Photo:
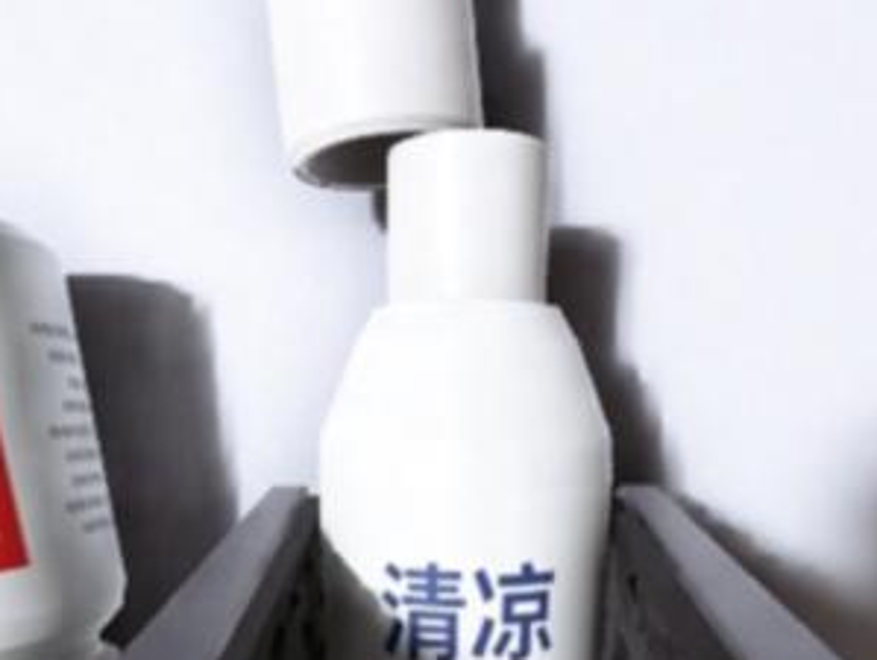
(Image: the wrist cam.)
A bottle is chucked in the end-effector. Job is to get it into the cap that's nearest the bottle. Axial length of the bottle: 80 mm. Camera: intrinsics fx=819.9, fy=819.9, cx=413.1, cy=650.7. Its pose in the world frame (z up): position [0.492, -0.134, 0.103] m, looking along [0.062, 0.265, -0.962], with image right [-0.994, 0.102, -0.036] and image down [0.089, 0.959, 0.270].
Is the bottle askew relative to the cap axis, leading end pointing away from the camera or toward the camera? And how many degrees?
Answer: toward, 1 deg

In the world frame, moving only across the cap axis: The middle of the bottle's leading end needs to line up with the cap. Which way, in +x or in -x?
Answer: +x

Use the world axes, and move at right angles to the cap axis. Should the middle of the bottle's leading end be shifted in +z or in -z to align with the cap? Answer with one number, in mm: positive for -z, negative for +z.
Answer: 4.6

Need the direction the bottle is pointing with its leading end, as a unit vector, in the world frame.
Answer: [-0.10, -0.99, 0.03]

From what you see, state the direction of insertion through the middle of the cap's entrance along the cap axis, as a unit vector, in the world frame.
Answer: [0.00, -1.00, 0.00]

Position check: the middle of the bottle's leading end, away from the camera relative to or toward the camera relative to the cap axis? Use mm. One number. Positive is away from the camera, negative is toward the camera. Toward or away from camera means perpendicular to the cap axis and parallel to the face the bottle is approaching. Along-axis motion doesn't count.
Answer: -4.6

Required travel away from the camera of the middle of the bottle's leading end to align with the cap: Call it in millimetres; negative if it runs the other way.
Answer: 4.6

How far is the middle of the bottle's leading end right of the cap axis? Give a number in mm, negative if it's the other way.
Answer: 7.6

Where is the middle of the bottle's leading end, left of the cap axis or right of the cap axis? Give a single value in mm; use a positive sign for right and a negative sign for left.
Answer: 7.6

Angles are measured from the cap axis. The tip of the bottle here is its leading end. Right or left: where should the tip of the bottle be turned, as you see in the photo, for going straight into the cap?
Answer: left

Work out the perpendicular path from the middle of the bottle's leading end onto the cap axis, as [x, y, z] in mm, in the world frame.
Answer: [7.6, 0.0, -4.6]

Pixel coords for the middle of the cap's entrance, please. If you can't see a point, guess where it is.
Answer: (385, 162)

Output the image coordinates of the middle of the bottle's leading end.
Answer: (468, 152)

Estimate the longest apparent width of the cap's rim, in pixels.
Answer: 156 px

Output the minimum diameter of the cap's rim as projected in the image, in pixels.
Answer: 48 px

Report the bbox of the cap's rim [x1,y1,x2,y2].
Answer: [308, 134, 463, 186]

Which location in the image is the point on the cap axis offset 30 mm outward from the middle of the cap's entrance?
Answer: (418, 485)

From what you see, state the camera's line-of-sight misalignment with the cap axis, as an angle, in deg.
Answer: 75 deg

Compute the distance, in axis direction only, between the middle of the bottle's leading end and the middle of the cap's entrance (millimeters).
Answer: 1.3 mm

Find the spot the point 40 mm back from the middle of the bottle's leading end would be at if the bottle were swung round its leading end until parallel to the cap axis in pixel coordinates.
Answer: (502, 594)

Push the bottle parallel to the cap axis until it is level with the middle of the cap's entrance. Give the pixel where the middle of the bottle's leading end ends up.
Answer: (467, 135)
